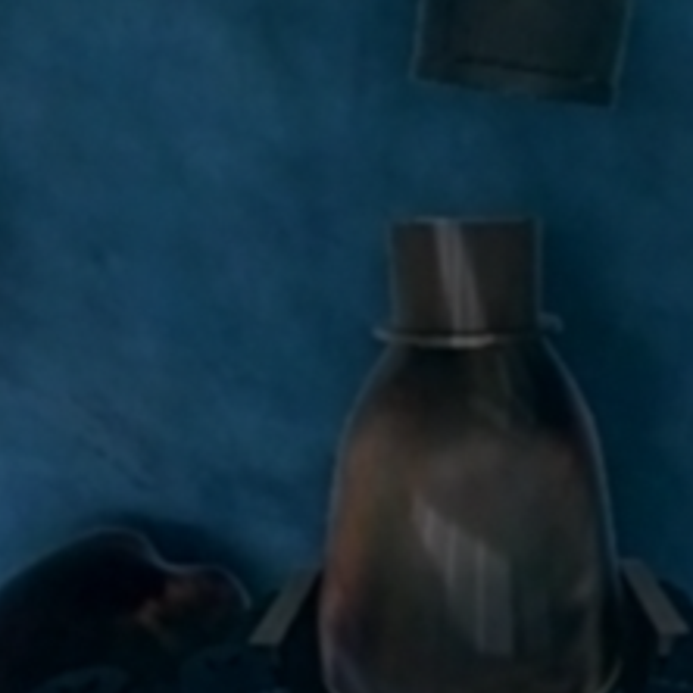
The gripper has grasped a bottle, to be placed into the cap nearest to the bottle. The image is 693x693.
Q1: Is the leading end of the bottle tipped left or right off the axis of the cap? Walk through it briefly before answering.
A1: Leading end at [464, 219]
50 mm back along its center line: [470, 500]
If it were straight, that would be at [432, 480]
The difference has a component of 39.8 px right
At about 5.22 px/mm, that's 39.8 / 5.22 = 7.6 mm
Its back end leans asin(7.6 / 50) = 9° that way, so its leading end points left
Answer: Left
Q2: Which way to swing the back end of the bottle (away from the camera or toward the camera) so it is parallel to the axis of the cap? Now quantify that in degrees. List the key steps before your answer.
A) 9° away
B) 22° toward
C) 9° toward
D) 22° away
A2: If it were straight, the bottle would be seen about 99° from end-on
It's seen about 90° from end-on
Its back end leans 99 - 90 = 9° toward the camera, so its leading end points away from the camera
Answer: A
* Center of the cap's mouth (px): [512, 94]
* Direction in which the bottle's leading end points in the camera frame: [-0.02, -0.95, -0.31]
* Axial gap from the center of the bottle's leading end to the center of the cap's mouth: 19.4 mm
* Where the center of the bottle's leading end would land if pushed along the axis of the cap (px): [479, 89]
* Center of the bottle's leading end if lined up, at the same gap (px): [494, 223]
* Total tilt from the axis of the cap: 12°
